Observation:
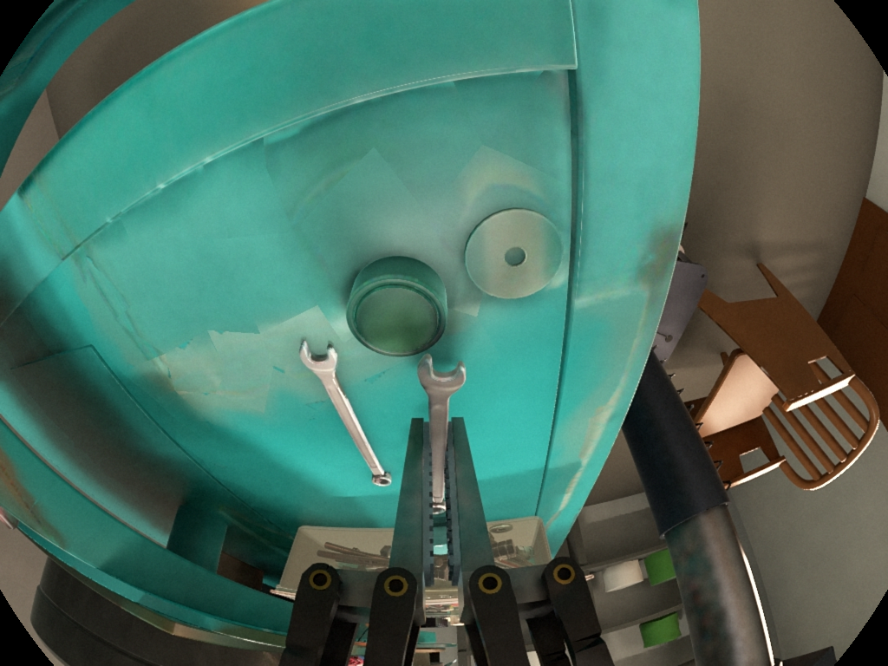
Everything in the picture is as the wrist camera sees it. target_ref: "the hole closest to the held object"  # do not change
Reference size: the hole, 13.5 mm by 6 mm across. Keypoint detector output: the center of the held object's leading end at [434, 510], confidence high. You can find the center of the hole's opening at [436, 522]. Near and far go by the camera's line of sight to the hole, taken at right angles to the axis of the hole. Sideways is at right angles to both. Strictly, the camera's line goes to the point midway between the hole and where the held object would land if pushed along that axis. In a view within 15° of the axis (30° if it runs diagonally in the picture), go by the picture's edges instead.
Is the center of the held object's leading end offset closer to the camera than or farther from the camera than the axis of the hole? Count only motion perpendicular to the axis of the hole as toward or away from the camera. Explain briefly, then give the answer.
Leading end at [434, 510], hole at [436, 522]
Gap along the axis ≈ 11.4 mm
Pushed straight in, it lands at [437, 517]
Its miss has a component of 4.3 px farther from the camera
Scale that way ≈ 1.64 px/mm
Offset = 4.3 / 1.64 = 2.6 mm
Final answer: farther
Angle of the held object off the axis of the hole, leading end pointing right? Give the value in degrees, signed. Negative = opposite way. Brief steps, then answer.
Leading end at [434, 510]
50 mm back along its center line: [433, 468]
If it were straight, that would be at [416, 467]
The difference has a component of 14.8 px right
At about 2.45 px/mm, that's 14.8 / 2.45 = 6.0 mm
Its tail end leans asin(6.0 / 50) = 7° that way, so its leading end points left
Final answer: -7
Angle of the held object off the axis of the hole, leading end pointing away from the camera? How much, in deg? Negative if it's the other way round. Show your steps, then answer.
Leading end at [434, 510]
50 mm back along its center line: [433, 468]
If it were straight, that would be at [416, 467]
The difference has a component of 6.9 px closer to the camera
At about 2.11 px/mm, that's 6.9 / 2.11 = 3.3 mm
Its tail end leans asin(3.3 / 50) = 4° that way, so its leading end points farther from the camera
Final answer: 4
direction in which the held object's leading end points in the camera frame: [-0.02, 0.75, 0.66]
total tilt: 8°
